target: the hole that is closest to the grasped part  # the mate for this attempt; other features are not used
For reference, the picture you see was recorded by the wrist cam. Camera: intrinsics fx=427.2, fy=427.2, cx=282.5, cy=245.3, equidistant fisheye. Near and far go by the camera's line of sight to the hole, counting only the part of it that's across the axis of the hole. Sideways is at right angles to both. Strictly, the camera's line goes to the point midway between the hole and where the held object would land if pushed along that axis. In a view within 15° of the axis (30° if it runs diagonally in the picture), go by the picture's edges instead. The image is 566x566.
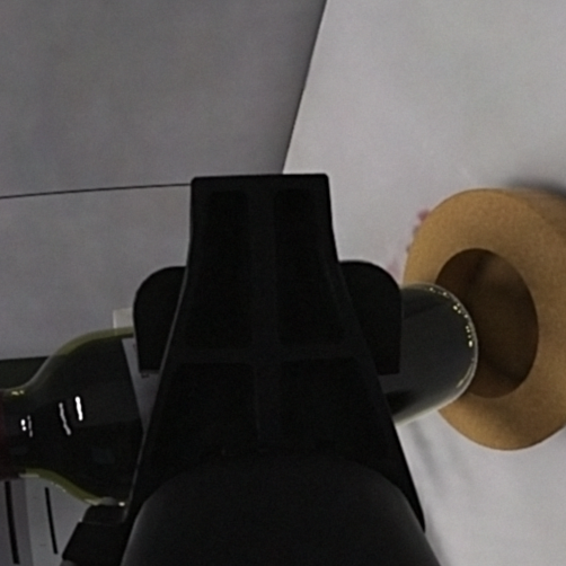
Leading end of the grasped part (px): [432, 342]
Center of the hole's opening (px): [478, 324]
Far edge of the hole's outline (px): [433, 337]
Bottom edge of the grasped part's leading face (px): [446, 397]
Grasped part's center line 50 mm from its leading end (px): [351, 367]
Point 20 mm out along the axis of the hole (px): [445, 334]
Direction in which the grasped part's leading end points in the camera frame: [0.88, -0.07, 0.47]
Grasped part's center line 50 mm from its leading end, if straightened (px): [342, 365]
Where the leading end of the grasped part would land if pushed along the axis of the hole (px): [440, 340]
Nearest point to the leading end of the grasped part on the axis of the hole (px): [470, 327]
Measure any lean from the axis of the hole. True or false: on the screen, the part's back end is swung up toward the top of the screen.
False
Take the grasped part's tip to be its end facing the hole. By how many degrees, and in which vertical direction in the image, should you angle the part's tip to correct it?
2° down
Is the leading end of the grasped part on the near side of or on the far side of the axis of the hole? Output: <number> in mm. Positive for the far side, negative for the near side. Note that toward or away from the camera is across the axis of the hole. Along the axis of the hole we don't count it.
28
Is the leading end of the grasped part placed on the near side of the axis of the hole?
No
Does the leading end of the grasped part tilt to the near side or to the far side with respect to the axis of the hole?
Far side
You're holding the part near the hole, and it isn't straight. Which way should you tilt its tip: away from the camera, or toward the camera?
toward
